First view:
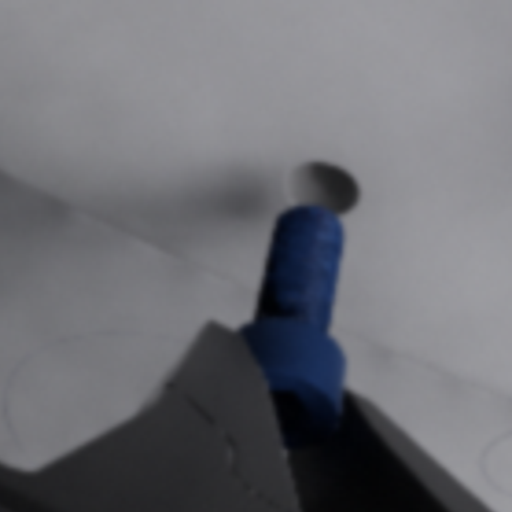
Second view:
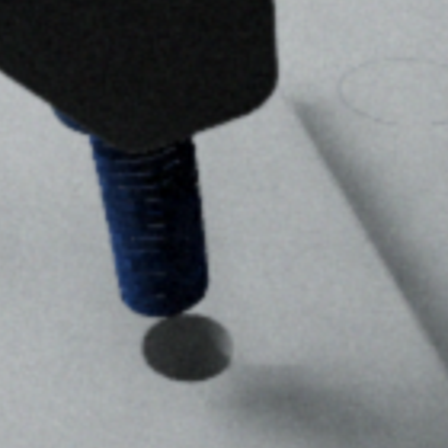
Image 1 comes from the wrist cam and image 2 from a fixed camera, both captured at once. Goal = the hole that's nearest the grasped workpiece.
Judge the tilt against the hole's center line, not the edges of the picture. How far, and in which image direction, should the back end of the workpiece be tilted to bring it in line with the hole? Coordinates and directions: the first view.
2° to the left
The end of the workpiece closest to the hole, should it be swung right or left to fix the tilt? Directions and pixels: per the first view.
It should be swung right.
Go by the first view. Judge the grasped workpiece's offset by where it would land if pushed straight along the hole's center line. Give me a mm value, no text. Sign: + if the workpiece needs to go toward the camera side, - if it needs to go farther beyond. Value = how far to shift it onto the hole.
-2.5
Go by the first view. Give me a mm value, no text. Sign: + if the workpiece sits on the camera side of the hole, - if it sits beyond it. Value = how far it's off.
2.5
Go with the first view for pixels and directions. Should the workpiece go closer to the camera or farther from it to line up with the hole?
Farther
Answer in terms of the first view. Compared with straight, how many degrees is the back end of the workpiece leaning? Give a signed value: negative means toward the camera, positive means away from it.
-4°
